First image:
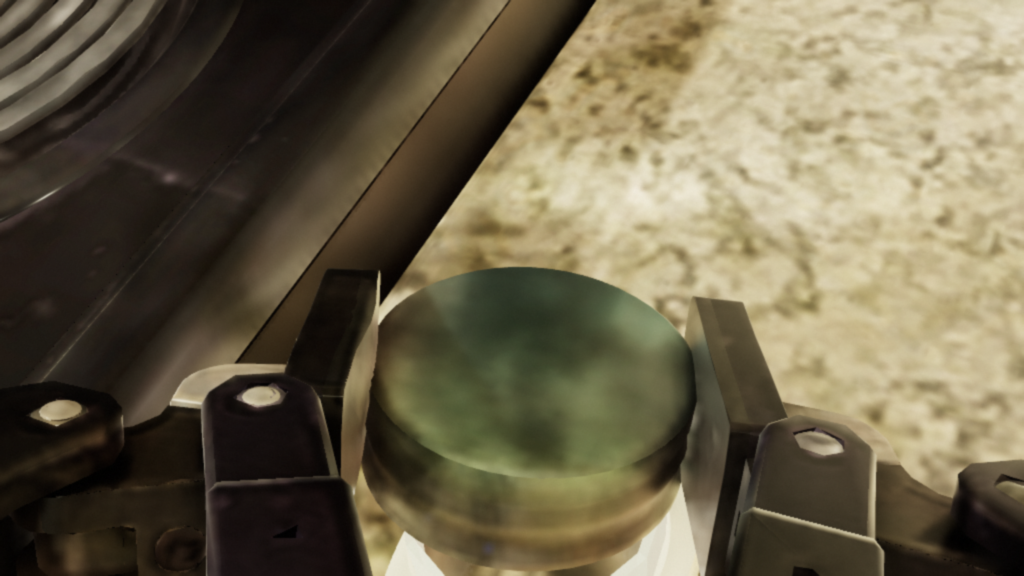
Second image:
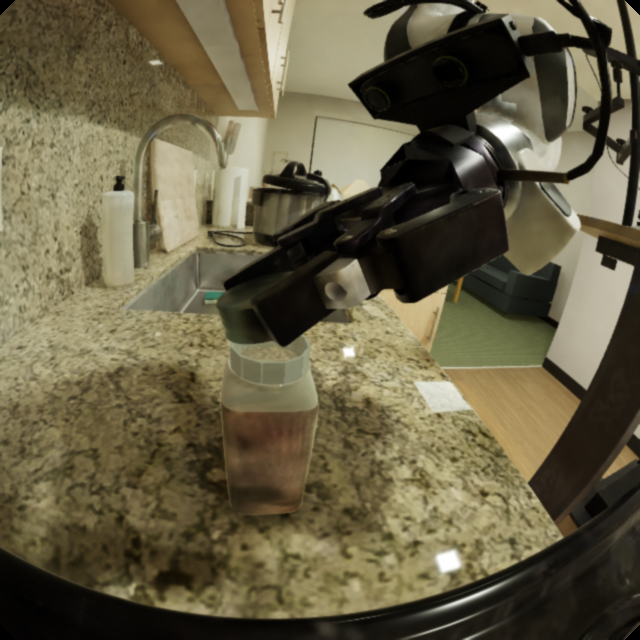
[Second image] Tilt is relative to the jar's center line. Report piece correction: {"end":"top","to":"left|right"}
{"end":"top","to":"right"}
